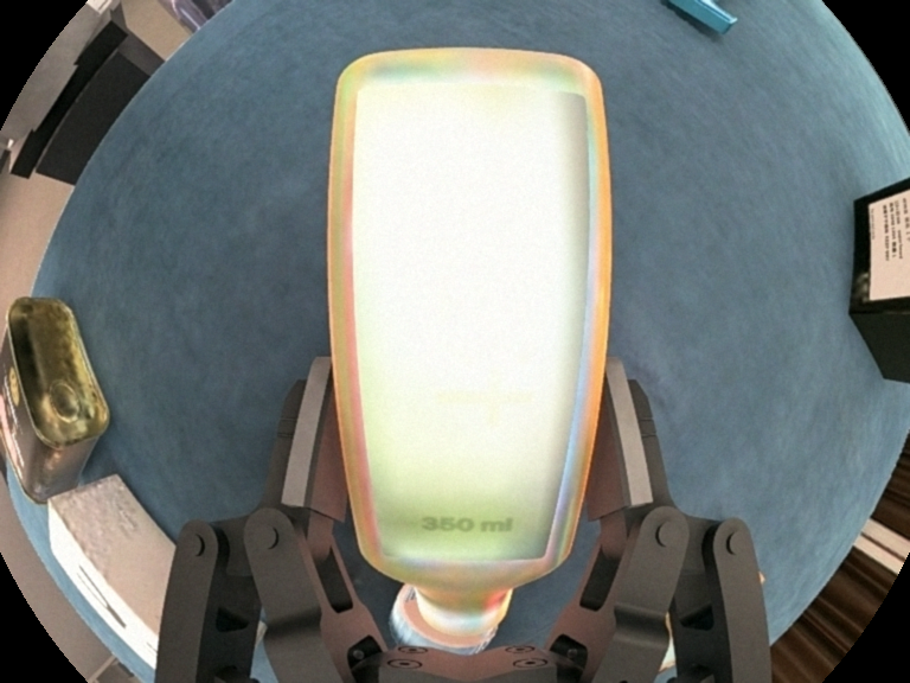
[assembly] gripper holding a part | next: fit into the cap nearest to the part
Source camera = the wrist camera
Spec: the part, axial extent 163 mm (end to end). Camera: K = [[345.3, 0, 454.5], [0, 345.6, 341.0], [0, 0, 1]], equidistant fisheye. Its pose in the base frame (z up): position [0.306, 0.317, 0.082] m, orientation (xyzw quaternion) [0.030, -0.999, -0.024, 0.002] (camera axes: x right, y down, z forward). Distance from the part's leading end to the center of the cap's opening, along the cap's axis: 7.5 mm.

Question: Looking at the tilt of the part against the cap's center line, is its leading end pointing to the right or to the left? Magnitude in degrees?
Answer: 15° right
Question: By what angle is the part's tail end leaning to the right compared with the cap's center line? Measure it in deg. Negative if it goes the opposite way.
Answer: -15
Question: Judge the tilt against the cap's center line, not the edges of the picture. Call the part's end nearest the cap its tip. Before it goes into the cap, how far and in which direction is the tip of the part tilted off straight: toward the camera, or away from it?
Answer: 15° away from the camera
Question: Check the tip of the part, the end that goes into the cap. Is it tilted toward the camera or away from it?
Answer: Away from it
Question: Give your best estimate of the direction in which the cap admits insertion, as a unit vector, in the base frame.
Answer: [0.27, 0.96, 0.00]
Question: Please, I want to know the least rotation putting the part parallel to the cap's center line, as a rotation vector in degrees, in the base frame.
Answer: [8, -2, -19]
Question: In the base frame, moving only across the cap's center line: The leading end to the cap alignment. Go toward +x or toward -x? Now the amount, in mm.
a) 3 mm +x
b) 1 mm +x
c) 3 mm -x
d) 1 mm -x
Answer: a
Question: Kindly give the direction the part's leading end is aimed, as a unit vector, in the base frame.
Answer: [-0.06, 0.99, -0.15]
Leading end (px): (463, 600)
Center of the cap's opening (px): (449, 608)
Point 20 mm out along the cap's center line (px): (467, 574)
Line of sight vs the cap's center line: 46°
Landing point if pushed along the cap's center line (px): (456, 612)
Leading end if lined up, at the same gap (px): (456, 596)
